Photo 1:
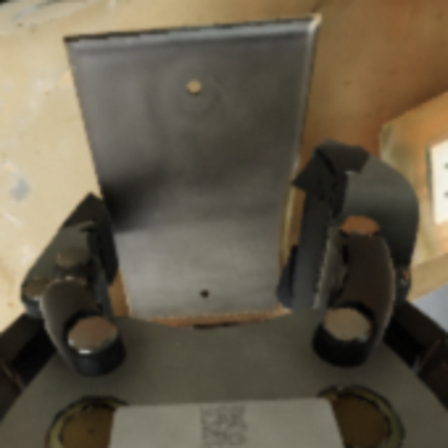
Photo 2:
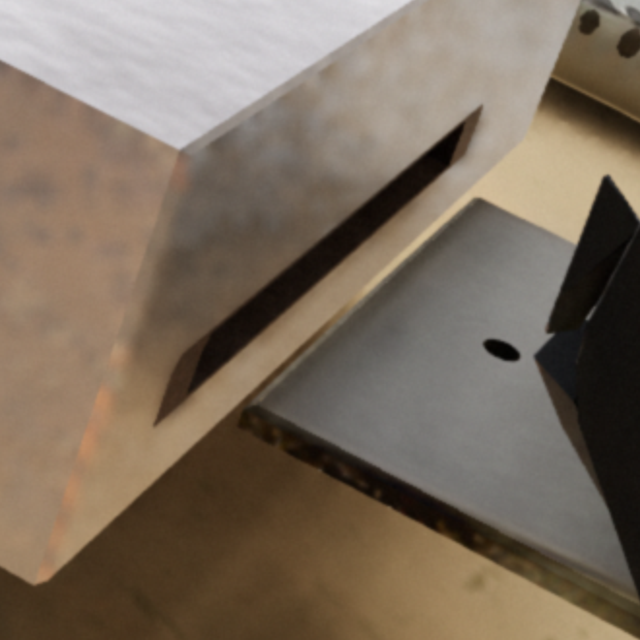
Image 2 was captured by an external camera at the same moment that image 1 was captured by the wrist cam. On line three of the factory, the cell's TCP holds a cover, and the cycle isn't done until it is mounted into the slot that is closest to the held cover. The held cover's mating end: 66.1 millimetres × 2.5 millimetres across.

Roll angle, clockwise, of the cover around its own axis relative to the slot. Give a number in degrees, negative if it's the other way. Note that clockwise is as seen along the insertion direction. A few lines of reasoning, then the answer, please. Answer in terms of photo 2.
Across its leading end, its midline runs from [365, 304] to [374, 283]
Matched to the slot, that would run from [366, 304] to [374, 283]
So it's rolled about 1° clockwise
Answer: 1
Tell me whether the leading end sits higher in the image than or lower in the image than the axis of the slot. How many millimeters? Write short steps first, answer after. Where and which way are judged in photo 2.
Leading end at [370, 293], slot at [345, 239]
Gap along the axis ≈ 3.8 mm
Pushed straight in, it lands at [337, 277]
Its miss has a component of 37.7 px down in the image
Scale that way ≈ 9.94 px/mm
Offset = 37.7 / 9.94 = 3.8 mm
Answer: 3.8 mm lower
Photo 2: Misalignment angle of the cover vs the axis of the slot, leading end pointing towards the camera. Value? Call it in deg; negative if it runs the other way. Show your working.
If it were straight, the cover would be seen about 79° from end-on
It's seen about 79° from end-on
Its rear end leans 79 - 79 = 0°
Answer: 0
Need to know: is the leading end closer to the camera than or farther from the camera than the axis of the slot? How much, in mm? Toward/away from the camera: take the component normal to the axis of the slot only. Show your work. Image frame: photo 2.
Photo 2: leading end at [370, 293], slot at [345, 239]
Photo 1: leading end at [205, 315], slot at [211, 329]
Let g be the gap along the axis, d the offset away from photo 2's camera, and s the offset downward in photo 2
s ≈ 3.8 mm
In photo 2 it looks 4.7 mm out along the axis: 0.98 g + 0.21 d = 4.7
In photo 1 it looks -2.8 mm across the axis (right is positive): -0.92 d + 0.4 s = -2.8
Solving: g = 3.8 mm, d = 4.7 mm
Answer: 4.7 mm farther
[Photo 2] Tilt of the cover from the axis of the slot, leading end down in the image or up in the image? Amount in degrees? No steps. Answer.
0°
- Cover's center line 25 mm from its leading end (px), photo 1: [203, 273]
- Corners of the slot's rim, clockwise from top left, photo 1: [134, 329], [287, 318], [290, 328], [133, 340]
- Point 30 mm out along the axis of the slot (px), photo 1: [210, 280]
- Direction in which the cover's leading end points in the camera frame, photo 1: [0.03, 0.69, 0.72]
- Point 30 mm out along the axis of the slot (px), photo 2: [617, 375]
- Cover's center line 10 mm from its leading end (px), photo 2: [457, 338]
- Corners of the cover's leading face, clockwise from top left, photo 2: [242, 401], [475, 192], [468, 211], [233, 424]
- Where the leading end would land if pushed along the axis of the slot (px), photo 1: [205, 320]
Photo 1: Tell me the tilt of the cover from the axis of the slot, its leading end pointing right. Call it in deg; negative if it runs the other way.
0
